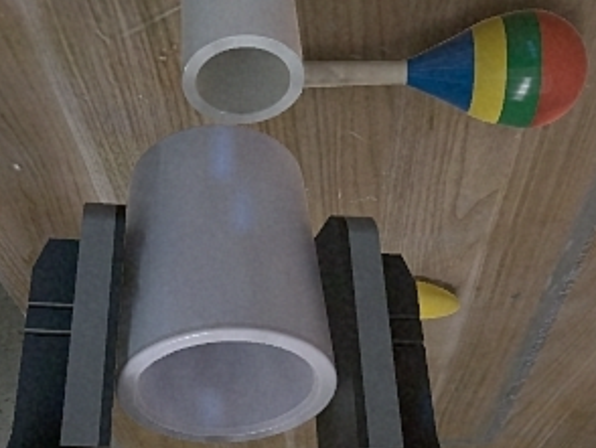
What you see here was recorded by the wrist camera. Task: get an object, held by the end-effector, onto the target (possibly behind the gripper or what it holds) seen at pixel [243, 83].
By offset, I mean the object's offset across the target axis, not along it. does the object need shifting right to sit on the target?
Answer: yes
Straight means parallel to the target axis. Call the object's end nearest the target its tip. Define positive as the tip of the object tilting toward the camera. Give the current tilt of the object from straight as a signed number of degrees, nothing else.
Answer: -7.9
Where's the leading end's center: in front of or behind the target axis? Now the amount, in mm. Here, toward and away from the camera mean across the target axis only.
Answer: 0 mm
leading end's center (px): [216, 189]
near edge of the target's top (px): [242, 35]
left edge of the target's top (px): [181, 87]
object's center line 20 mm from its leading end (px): [220, 270]
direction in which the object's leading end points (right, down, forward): [-0.05, -0.71, 0.70]
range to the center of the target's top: 16.0 cm
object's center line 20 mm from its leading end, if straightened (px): [219, 279]
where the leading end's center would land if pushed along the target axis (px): [212, 86]
